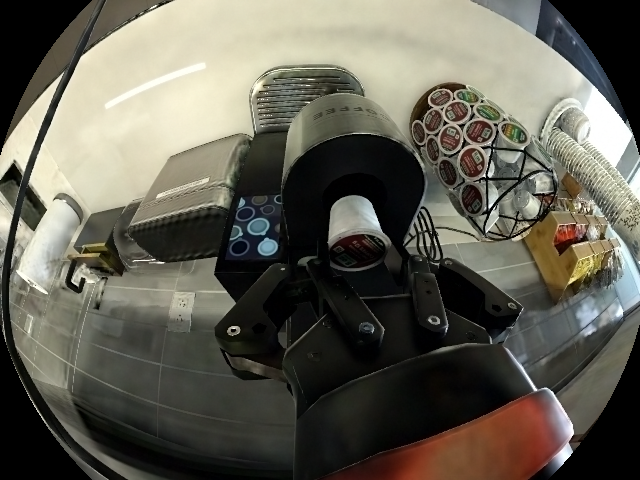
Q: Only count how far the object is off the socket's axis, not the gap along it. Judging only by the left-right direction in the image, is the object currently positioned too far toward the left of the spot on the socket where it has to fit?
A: Yes

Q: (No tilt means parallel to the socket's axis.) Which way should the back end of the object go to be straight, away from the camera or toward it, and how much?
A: Away from the camera, 3.7 degrees.

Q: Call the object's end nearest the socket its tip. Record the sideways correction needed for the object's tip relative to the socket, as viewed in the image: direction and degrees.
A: Left, 1.9°

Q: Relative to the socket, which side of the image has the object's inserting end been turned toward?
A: Right

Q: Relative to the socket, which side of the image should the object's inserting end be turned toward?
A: Left

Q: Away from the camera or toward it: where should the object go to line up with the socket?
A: Toward it
